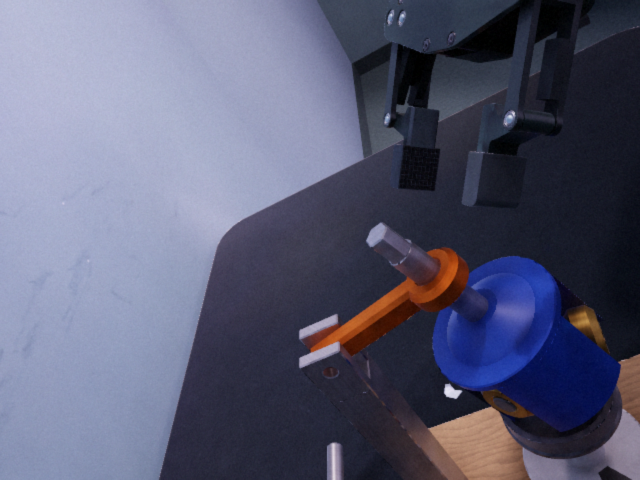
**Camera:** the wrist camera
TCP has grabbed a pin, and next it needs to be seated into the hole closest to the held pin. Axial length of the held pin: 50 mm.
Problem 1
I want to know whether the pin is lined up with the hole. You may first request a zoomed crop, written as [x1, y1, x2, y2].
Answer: [260, 310, 430, 480]
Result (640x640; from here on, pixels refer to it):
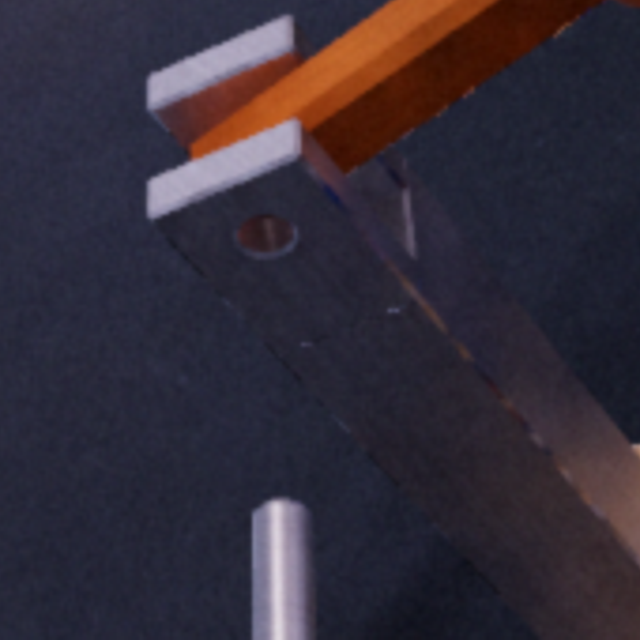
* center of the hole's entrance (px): (265, 236)
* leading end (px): (282, 508)
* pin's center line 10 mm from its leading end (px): (283, 606)
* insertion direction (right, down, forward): [-0.02, -0.60, 0.80]
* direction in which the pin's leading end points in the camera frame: [0.01, -0.67, 0.74]
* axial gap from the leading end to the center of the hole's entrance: 35.1 mm
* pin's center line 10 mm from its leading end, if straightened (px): (286, 601)
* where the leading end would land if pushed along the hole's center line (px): (269, 232)
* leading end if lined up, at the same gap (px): (278, 512)
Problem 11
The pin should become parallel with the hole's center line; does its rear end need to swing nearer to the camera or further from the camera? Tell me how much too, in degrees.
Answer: nearer, 5°
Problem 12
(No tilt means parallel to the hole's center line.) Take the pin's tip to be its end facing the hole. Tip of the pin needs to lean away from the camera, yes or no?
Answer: Yes
